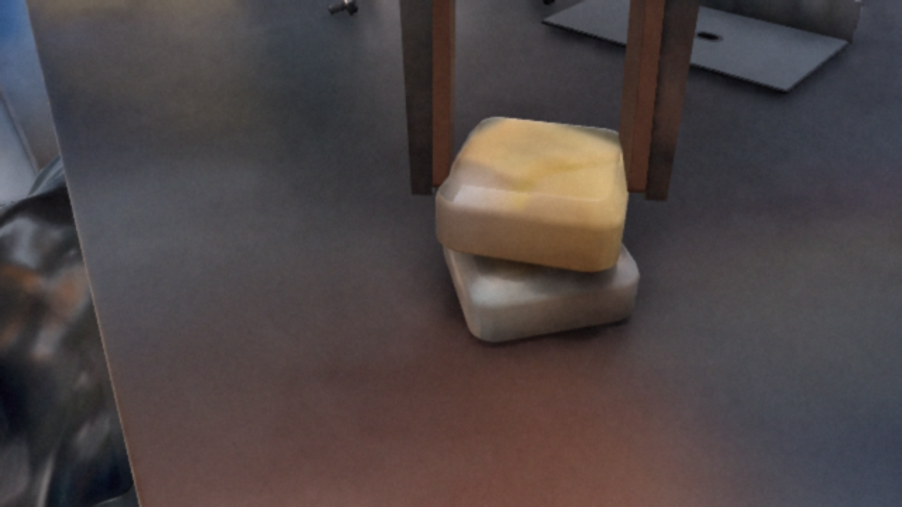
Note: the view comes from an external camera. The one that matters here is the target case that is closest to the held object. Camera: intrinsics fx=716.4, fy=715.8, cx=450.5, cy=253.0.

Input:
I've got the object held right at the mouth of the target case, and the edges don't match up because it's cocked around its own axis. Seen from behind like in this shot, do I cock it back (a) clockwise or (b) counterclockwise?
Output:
b
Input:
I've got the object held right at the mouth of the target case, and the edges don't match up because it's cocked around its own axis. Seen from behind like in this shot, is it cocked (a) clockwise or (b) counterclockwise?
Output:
a
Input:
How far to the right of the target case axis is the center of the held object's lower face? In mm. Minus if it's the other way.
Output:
0
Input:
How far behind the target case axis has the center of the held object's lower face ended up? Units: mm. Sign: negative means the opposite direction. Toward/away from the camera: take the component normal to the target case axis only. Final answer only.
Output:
-1
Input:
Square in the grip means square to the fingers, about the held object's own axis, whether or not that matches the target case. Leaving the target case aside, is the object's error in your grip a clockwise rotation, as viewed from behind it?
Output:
Yes
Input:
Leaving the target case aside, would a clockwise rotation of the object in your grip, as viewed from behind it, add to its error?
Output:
Yes
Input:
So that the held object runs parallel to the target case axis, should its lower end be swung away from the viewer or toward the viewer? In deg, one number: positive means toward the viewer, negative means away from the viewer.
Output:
-3
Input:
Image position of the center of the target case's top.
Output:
[536, 227]
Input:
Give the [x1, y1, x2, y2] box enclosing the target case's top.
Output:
[447, 178, 638, 287]
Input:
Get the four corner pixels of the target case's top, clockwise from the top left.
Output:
[447, 196], [581, 178], [638, 262], [481, 287]
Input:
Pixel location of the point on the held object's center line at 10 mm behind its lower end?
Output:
[539, 170]
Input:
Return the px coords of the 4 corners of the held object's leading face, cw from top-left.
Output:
[474, 164], [629, 184], [615, 279], [429, 250]
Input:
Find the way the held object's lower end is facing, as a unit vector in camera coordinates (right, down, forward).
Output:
[0.01, 0.81, 0.58]
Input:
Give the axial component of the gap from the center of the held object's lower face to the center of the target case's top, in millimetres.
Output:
3
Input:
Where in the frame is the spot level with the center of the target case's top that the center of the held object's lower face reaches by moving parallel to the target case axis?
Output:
[535, 229]
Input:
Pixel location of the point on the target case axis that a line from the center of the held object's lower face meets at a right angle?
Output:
[537, 213]
